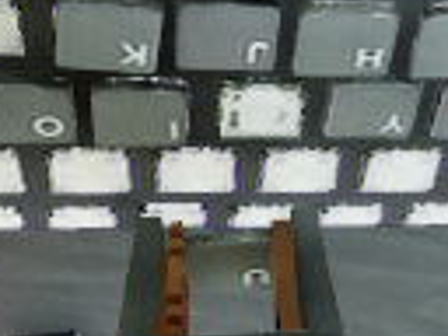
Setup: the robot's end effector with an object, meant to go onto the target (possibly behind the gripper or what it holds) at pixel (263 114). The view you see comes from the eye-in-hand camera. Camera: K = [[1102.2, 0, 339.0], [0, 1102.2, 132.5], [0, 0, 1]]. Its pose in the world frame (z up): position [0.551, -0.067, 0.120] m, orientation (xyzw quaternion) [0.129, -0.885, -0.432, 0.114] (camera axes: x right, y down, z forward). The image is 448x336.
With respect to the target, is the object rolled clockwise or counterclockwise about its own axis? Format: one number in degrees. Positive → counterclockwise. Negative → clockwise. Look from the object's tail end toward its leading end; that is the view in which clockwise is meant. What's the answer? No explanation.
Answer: 3.7
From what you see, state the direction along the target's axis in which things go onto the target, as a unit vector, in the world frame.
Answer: [0.00, 0.00, -1.00]
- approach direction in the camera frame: [-0.09, -0.79, 0.60]
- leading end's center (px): [229, 257]
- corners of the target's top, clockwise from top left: [223, 89], [307, 89], [300, 138], [220, 138]
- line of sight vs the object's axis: 59.3°
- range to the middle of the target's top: 18.7 cm
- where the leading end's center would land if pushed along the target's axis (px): [224, 133]
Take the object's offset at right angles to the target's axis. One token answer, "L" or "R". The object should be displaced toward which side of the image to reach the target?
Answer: R
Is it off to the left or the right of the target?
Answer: left
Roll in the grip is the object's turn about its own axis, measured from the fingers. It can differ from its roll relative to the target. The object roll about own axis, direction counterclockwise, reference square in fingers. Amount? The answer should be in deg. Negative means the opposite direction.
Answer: -0.7
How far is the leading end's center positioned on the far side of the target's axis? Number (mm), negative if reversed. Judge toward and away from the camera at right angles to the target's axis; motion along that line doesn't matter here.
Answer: 4.7
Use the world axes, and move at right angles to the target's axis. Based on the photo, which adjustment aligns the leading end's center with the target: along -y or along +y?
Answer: -y
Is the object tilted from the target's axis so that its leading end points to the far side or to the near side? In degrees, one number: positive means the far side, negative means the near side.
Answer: -0.3
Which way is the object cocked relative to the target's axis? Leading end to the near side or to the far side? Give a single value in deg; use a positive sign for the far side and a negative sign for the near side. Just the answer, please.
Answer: -0.3
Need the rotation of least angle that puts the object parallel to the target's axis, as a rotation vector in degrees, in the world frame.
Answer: [0, 0, 0]
